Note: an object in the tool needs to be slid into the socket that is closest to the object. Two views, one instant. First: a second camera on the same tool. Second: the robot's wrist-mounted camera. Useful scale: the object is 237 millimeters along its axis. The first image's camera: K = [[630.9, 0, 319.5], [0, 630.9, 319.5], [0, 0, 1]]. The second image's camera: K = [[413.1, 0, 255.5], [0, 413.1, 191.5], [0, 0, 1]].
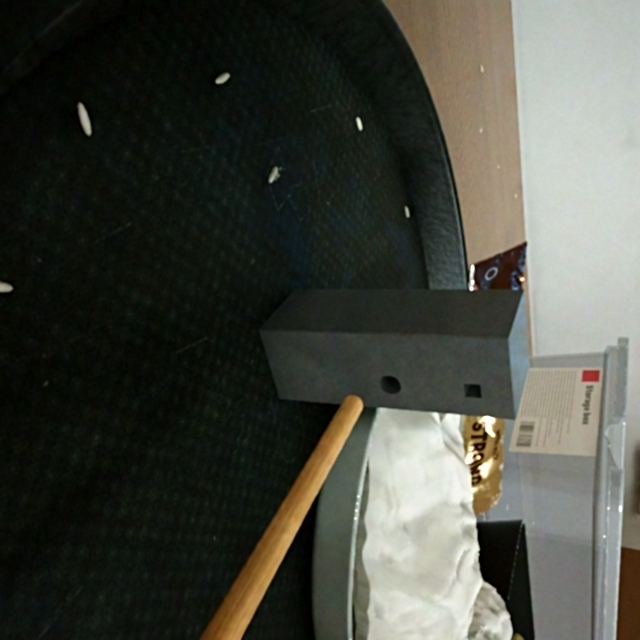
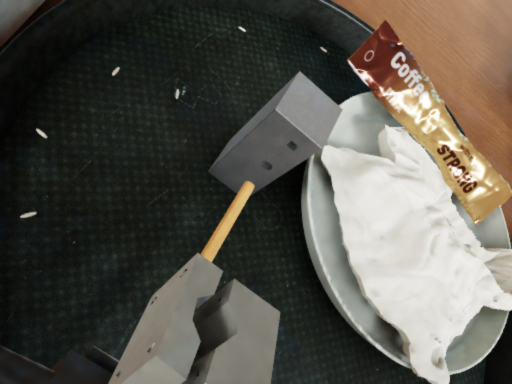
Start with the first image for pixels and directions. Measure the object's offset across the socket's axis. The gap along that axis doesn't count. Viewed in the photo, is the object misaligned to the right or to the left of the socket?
Left

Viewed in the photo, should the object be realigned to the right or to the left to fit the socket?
Right

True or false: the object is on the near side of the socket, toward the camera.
False

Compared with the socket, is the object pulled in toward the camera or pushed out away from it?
Pushed out

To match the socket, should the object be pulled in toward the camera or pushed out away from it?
Pulled in
